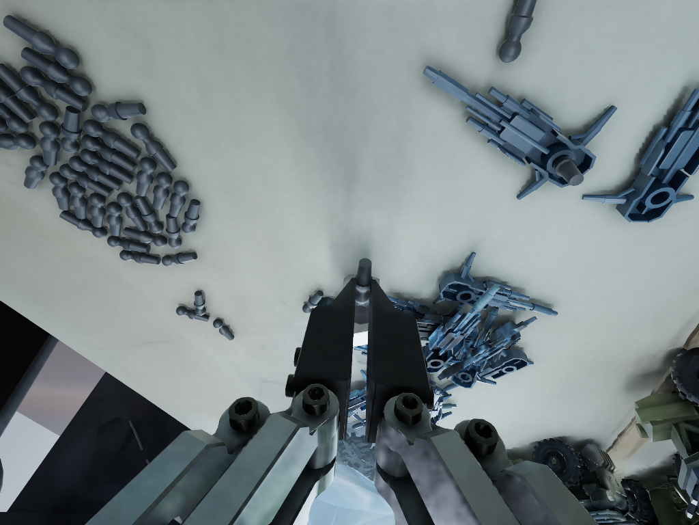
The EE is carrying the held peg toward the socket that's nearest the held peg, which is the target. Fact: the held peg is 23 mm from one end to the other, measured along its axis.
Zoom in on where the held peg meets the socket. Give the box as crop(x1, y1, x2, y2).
crop(300, 230, 420, 350)
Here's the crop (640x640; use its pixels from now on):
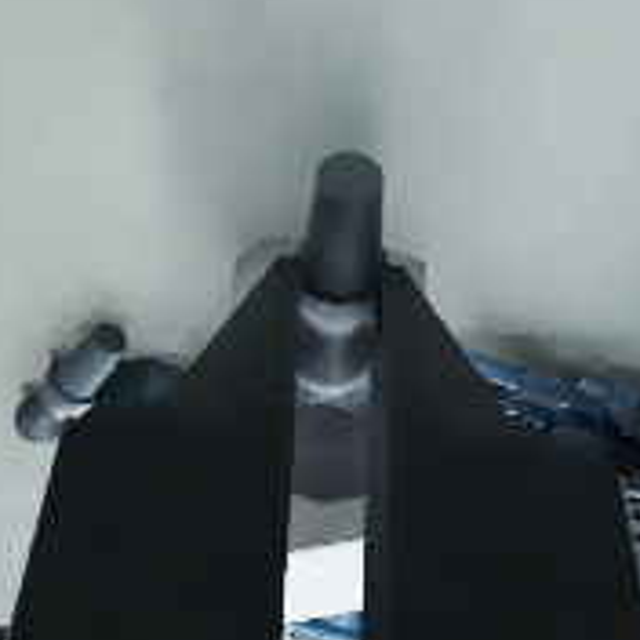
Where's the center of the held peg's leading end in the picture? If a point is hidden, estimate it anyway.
(328,373)
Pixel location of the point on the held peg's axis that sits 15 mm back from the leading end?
(342,251)
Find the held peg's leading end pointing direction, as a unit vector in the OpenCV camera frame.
[-0.04, 0.67, 0.74]
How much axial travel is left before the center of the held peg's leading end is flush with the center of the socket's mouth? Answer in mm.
12.4 mm
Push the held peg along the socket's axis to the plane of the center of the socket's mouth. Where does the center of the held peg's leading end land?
(322,418)
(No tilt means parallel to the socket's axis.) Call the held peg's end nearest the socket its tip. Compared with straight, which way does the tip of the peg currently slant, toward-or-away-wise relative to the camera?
Toward the camera
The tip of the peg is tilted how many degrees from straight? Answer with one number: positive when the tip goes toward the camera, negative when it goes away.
+18°
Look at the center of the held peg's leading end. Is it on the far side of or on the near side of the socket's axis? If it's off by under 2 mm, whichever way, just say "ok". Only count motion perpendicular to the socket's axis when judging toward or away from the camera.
ok
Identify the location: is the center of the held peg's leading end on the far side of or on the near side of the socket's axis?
far side
